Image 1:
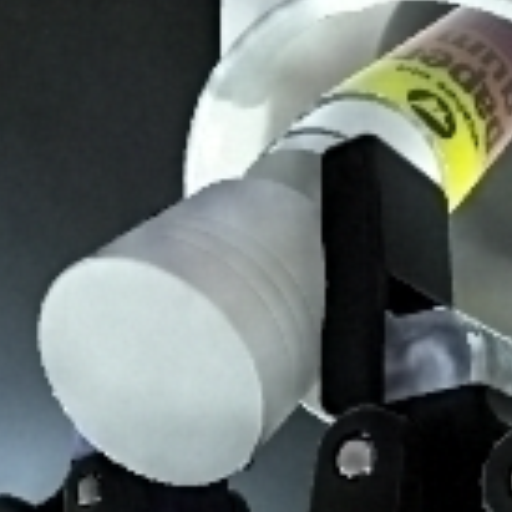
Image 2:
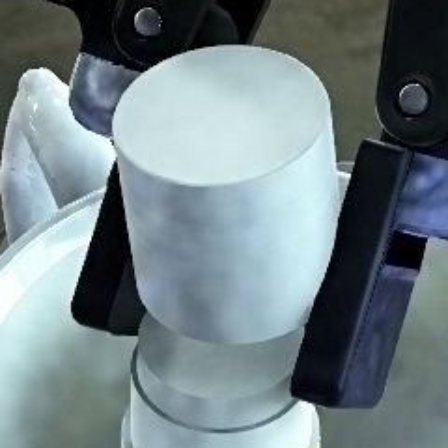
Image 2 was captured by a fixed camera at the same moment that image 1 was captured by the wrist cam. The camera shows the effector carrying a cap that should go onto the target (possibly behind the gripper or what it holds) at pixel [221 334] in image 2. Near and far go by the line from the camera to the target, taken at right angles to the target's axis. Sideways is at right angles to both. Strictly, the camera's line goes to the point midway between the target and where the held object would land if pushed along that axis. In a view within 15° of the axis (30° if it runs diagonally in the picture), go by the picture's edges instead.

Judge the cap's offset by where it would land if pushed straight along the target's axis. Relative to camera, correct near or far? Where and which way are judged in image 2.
Near
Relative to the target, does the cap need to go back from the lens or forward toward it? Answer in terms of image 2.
Forward toward the lens, 1.4 mm.
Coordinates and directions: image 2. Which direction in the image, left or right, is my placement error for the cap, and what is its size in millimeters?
Right, 2.7 mm
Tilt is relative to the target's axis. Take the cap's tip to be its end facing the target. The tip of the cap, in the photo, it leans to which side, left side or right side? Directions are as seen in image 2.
right
